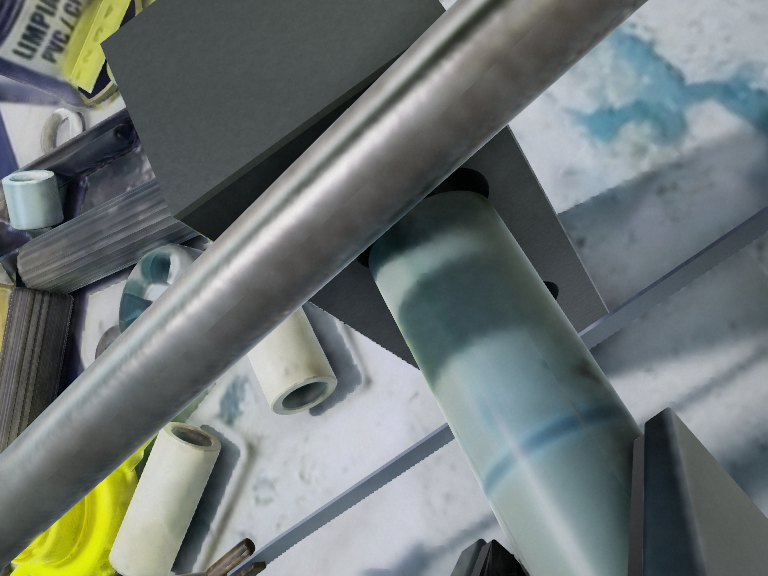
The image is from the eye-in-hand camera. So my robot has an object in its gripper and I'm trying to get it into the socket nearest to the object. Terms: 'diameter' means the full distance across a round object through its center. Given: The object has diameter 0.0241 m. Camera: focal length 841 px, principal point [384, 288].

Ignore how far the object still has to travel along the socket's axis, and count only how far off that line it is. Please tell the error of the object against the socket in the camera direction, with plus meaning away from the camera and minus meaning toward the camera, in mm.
+4.9 mm
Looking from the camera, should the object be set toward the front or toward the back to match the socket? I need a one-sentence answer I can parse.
It should be set toward the front.
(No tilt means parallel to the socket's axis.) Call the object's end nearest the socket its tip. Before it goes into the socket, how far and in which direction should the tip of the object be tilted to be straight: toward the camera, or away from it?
6.4° toward the camera
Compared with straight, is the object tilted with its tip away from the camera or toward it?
It's tilted with its tip away from the camera.
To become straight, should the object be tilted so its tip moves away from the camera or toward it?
It should be tilted so its tip moves toward the camera.
